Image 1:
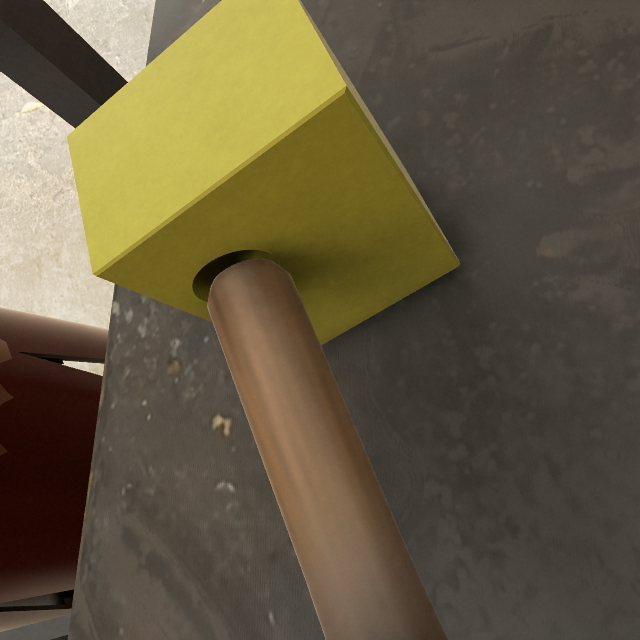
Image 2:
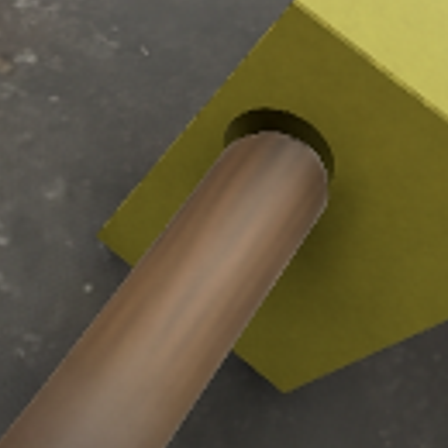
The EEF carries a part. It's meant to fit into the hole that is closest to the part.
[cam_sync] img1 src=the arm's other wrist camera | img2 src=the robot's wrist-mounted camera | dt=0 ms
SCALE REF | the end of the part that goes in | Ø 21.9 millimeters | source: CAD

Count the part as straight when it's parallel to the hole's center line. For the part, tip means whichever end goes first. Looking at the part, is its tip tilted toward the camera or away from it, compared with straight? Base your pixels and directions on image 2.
toward

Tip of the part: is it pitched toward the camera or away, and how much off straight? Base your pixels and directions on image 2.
Toward, 4.1°

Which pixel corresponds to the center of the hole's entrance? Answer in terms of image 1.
x=237, y=278

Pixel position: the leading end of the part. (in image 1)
x=244, y=277

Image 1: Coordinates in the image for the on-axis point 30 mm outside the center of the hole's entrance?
x=273, y=384

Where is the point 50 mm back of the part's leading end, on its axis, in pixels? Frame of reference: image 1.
x=319, y=469

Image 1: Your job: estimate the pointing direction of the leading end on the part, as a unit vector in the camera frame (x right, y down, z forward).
[-0.37, -0.85, 0.37]

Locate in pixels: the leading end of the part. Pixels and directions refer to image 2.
x=283, y=165

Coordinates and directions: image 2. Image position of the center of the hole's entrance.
x=276, y=156

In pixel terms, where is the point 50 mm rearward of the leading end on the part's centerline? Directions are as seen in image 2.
x=152, y=347

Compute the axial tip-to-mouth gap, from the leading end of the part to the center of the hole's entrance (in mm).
1.2 mm

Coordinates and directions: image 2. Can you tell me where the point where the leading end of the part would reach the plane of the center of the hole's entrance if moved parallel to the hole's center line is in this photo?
x=285, y=162

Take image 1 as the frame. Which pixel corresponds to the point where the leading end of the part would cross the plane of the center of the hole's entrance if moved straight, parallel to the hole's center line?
x=243, y=273
